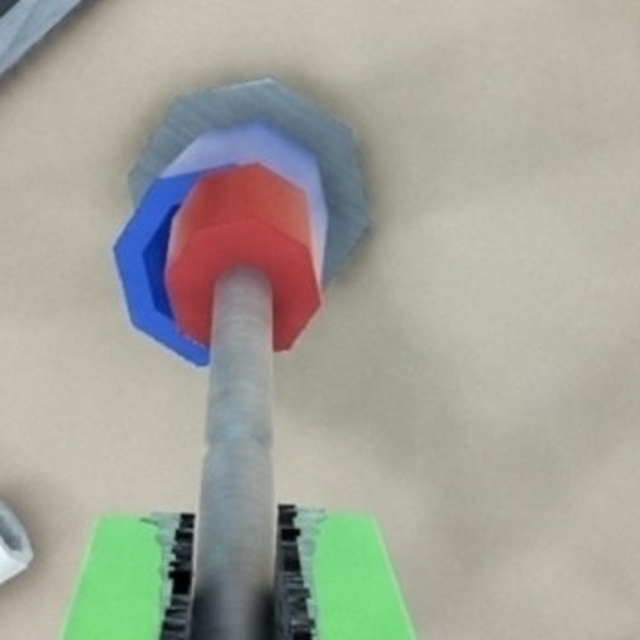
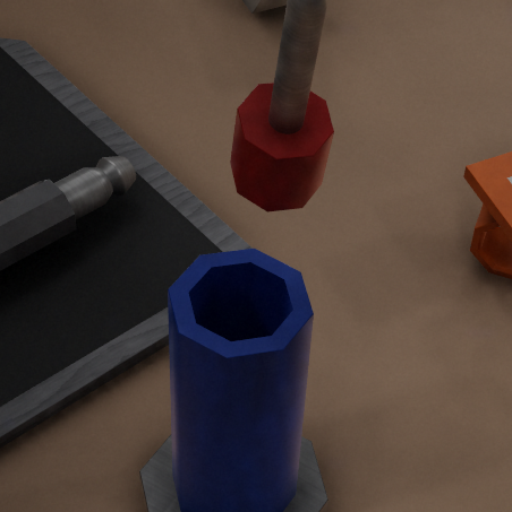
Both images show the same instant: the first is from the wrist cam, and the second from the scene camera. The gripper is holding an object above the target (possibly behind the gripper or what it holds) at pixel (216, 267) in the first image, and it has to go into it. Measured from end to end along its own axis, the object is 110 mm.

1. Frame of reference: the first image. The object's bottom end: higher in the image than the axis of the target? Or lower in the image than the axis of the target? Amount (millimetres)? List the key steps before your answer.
Leading end at [245, 230], target at [216, 267]
Gap along the axis ≈ 30.5 mm
Pushed straight in, it lands at [258, 200]
Its miss has a component of 67.5 px toward the top of the picture
Scale that way ≈ 6.51 px/mm
Offset = 67.5 / 6.51 = 10.4 mm
Answer: 10.4 mm higher
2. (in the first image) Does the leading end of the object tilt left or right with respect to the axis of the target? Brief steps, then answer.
Leading end at [245, 230]
50 mm back along its center line: [240, 399]
If it were straight, that would be at [212, 303]
The difference has a component of 25.5 px right
At about 9.58 px/mm, that's 25.5 / 9.58 = 2.7 mm
Its rear end leans asin(2.7 / 50) = 3° that way, so its leading end points left
Answer: Left
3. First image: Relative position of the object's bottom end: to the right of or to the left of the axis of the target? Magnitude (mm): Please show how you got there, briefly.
Leading end at [245, 230], target at [216, 267]
Gap along the axis ≈ 30.5 mm
Pushed straight in, it lands at [258, 200]
Its miss has a component of 42.5 px right
Scale that way ≈ 6.54 px/mm
Offset = 42.5 / 6.54 = 6.5 mm
Answer: 6.5 mm right
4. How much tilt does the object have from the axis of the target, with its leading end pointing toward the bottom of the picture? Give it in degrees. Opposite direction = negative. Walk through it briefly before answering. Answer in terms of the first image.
Leading end at [245, 230]
50 mm back along its center line: [240, 399]
If it were straight, that would be at [212, 303]
The difference has a component of 98.5 px toward the bottom of the picture
At about 9.34 px/mm, that's 98.5 / 9.34 = 10.5 mm
Its rear end leans asin(10.5 / 50) = 12° that way, so its leading end points toward the top of the picture
Answer: -12
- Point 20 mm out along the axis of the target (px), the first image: [204, 291]
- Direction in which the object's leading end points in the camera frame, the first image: [-0.01, -0.47, 0.88]
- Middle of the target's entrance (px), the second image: [241, 301]
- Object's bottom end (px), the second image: [276, 174]
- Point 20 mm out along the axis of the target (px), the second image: [243, 242]
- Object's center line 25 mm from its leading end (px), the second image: [288, 108]
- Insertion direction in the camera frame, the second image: [-0.19, 0.59, 0.78]
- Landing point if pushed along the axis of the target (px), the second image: [270, 266]
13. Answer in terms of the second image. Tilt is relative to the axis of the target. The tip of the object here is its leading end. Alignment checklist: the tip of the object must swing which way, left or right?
right
